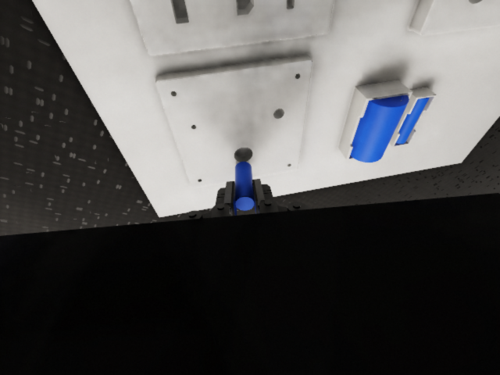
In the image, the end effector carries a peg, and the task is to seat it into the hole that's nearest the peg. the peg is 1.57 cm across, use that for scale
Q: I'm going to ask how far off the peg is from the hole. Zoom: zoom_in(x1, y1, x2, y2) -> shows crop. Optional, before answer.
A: zoom_in(190, 120, 290, 220)
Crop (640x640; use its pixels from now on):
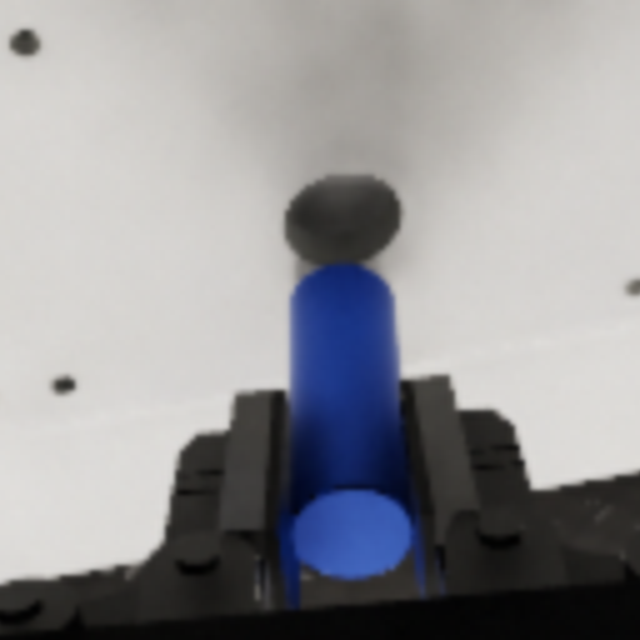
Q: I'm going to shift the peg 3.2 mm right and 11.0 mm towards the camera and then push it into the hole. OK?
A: No. Tilt the peg's tail end 6 degrees right and 11 degrees away from the camera, pivoting on its leading end. Then make that move, and push it straight in.
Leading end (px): (342, 306)
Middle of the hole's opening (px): (343, 221)
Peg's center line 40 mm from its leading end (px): (350, 486)
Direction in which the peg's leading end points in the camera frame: [-0.05, -0.63, 0.77]
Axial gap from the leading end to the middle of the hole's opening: 5.7 mm
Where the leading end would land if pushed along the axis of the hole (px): (335, 280)
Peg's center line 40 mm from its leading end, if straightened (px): (393, 517)
